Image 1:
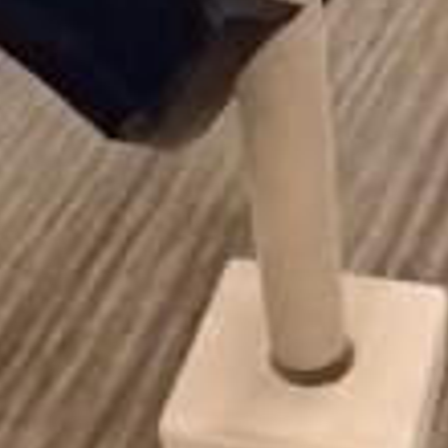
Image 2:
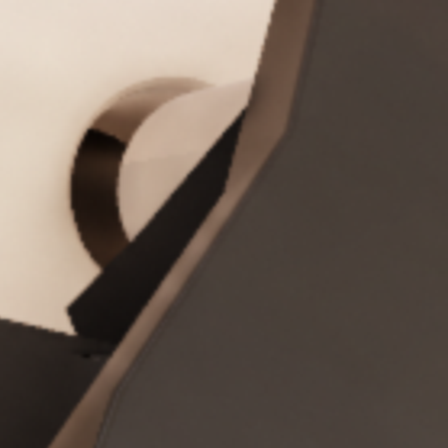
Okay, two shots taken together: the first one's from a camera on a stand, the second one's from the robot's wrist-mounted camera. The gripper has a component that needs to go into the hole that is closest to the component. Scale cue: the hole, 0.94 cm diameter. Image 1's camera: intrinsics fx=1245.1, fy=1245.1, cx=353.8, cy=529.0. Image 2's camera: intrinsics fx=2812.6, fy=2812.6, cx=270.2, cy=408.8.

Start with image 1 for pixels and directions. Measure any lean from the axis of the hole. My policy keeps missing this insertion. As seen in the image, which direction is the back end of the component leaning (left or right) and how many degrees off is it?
Left, 2 degrees

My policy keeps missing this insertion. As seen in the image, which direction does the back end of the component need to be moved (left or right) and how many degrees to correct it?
Right, 2 degrees

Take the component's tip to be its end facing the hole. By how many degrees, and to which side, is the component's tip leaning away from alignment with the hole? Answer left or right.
2 degrees, right

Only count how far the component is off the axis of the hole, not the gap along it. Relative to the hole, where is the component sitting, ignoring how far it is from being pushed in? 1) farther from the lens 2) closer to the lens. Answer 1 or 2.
2

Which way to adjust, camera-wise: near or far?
Far.

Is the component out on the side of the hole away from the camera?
No

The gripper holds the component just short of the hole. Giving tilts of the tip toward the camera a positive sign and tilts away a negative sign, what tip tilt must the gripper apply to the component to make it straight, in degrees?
-3°
